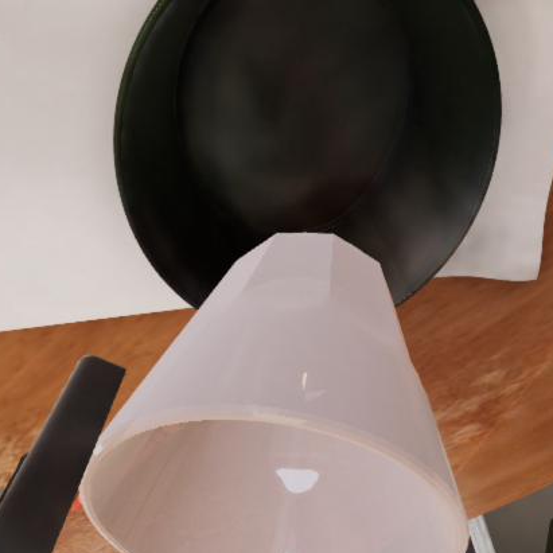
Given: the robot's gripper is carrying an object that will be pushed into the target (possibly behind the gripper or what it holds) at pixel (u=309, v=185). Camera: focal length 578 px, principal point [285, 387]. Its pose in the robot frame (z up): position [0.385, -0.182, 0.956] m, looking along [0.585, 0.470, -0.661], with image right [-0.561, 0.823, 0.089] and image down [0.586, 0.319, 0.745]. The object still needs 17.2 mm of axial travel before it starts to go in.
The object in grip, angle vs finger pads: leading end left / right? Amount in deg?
right, 1°
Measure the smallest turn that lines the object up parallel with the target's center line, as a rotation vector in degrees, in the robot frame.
[-11, -7, 0]
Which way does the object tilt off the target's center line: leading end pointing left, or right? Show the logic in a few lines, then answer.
Leading end at [309, 299]
50 mm back along its center line: [274, 495]
If it were straight, that would be at [346, 499]
The difference has a component of 68.5 px left
At about 6.21 px/mm, that's 68.5 / 6.21 = 11.0 mm
Its rear end leans asin(11.0 / 50) = 13° that way, so its leading end points right
So: right
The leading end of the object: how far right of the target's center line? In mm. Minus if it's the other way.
-4.7
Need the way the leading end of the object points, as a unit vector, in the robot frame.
[-0.12, 0.20, -0.97]
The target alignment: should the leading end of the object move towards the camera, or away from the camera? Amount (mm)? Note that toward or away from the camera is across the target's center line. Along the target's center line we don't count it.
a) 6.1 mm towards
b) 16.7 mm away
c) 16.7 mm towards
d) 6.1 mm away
c
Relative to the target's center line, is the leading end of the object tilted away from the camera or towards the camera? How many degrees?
away, 3°
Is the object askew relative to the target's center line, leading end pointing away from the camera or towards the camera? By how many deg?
away, 3°
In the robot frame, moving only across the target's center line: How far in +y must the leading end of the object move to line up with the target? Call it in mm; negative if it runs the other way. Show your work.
Move right ≈ 4.7 mm, along [-0.72, 0.70, 0.00]
Move away from the camera ≈ -16.7 mm, along [0.70, 0.72, 0.00]
y: 4.7 × 0.7 + -16.7 × 0.72 = -8.7 mm
So: -8.7
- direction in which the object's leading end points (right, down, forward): [0.14, -0.73, 0.67]
